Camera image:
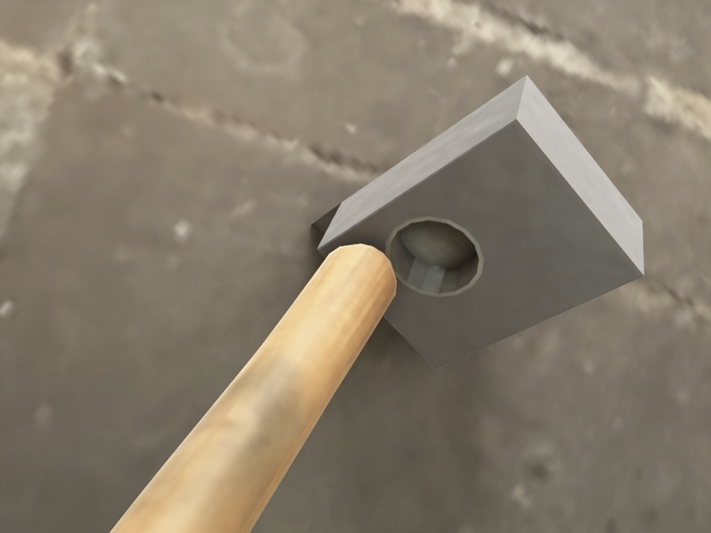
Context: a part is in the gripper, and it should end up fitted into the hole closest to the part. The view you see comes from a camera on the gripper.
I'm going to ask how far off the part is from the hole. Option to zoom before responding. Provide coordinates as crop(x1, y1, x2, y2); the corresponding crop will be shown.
crop(190, 140, 530, 480)
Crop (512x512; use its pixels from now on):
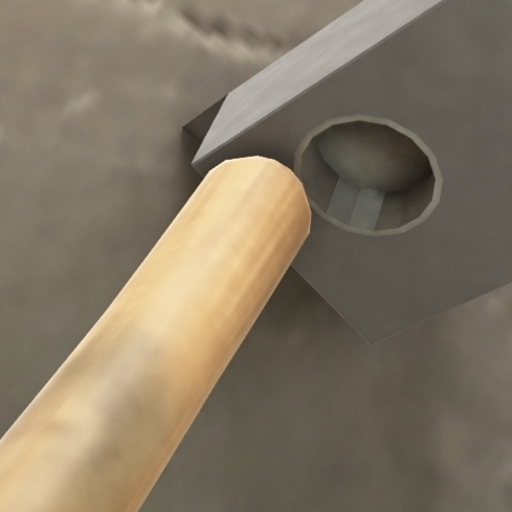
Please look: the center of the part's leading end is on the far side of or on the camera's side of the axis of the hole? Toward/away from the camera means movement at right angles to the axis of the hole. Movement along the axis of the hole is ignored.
far side
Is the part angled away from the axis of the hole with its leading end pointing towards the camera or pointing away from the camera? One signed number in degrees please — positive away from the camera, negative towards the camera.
6
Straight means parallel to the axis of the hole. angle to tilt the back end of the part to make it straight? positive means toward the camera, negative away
-6°
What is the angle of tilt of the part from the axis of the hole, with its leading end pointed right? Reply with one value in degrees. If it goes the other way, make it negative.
4
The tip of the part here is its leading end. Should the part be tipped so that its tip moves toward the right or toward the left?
Its tip should move toward the left.
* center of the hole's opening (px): (366, 177)
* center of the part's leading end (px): (263, 195)
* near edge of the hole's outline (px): (388, 125)
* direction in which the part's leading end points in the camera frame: [0.31, -0.49, 0.81]
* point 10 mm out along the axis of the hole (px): (358, 203)
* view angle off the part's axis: 36°
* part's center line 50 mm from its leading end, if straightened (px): (200, 340)
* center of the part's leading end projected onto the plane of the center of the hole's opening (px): (267, 185)
